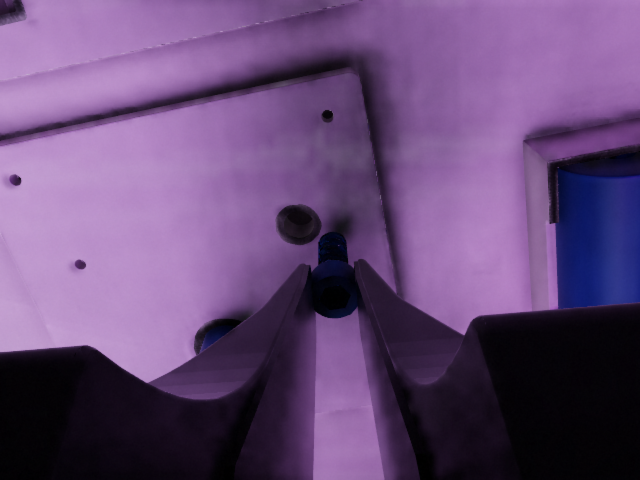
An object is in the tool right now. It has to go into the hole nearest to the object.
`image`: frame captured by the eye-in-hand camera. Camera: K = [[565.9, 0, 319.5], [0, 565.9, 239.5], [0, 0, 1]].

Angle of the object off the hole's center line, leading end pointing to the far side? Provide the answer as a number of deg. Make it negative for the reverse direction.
-2
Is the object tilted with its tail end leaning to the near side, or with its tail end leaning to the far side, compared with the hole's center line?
Far side
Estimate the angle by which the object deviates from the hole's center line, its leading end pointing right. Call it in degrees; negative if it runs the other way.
-1
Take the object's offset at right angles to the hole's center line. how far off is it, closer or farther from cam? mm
farther, 3.8 mm
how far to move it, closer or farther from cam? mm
closer, 3.8 mm
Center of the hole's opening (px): [298, 225]
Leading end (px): [332, 243]
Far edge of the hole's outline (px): [298, 238]
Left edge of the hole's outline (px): [283, 224]
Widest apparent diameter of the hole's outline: 30 px
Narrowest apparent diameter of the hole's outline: 27 px
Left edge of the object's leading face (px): [318, 243]
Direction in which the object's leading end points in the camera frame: [0.00, -0.46, 0.89]
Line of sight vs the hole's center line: 24 degrees
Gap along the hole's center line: 3.8 mm
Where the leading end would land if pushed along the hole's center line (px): [332, 238]
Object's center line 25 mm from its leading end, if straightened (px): [333, 287]
